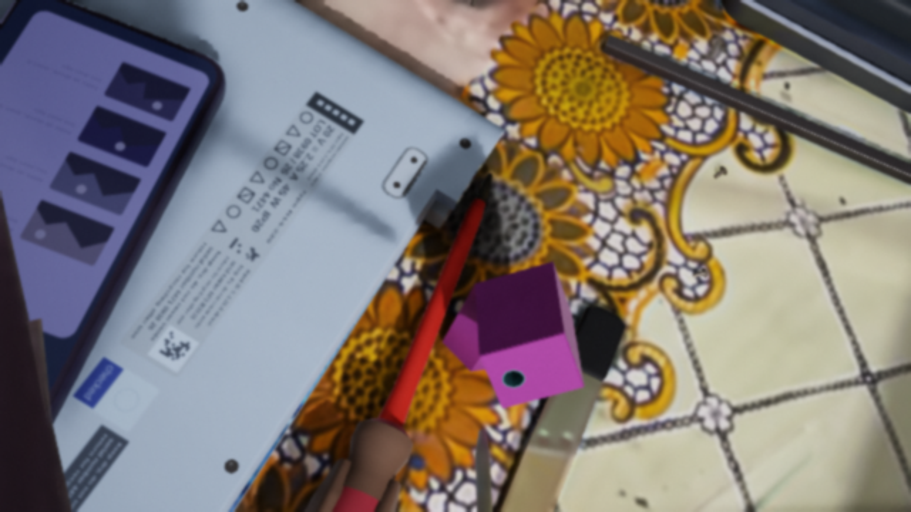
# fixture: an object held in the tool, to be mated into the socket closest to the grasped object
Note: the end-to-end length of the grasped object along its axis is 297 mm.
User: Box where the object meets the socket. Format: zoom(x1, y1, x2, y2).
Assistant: zoom(360, 302, 570, 512)
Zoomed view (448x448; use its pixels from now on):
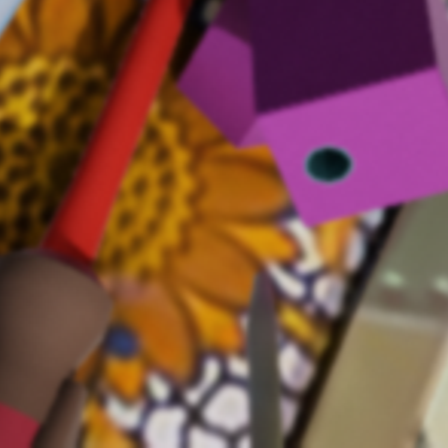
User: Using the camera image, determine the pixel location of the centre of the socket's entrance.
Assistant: [328, 164]
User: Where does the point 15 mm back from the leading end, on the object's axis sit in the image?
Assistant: [263, 344]
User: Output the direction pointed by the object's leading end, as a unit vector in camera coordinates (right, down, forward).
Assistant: [0.00, -0.42, 0.91]
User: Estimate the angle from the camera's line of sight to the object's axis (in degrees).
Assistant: 34
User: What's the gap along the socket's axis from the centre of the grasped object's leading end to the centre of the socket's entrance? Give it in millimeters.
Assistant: 20 mm
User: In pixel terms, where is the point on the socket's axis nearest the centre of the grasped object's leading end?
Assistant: [338, 269]
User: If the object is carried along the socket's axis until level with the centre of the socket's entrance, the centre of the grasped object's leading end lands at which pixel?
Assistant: [255, 168]
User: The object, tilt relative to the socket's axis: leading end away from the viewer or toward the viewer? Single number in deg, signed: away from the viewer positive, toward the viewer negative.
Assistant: 10
